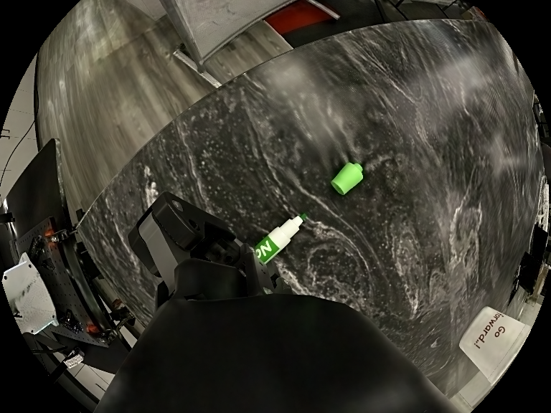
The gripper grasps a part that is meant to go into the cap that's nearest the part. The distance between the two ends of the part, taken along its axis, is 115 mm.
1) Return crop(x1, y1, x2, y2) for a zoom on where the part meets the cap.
crop(290, 160, 400, 270)
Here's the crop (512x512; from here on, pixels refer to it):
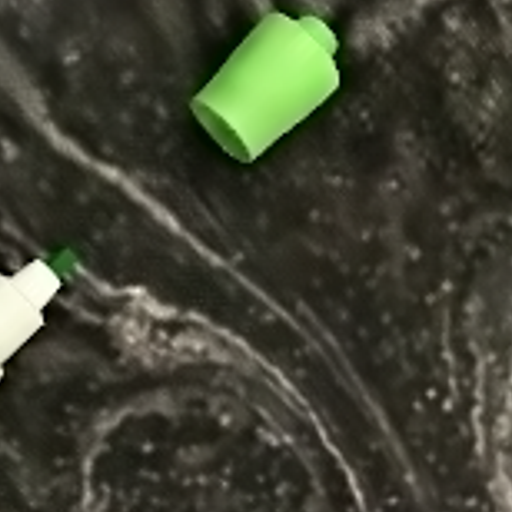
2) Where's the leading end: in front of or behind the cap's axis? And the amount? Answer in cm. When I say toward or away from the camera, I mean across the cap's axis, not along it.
Can't tell exactly from this view: somewhere between 0.60 cm in front and 0.50 cm behind. A closer look or another angle would help.
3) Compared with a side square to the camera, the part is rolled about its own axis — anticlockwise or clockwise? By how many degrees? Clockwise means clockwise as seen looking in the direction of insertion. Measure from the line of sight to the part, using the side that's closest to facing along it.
Can't tell exactly from this view: probably between 40° clockwise and 1° clockwise. A closer look or another angle would help.
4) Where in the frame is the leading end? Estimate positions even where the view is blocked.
(71, 253)
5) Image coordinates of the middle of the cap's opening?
(220, 132)
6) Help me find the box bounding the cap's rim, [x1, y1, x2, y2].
[195, 105, 245, 158]
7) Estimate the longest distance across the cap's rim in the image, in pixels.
70
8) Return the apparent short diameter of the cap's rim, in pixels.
18
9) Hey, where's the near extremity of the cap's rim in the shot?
(227, 126)
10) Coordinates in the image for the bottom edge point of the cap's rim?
(244, 158)
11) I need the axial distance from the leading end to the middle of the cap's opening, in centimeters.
3.48
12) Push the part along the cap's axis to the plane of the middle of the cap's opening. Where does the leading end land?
(208, 122)
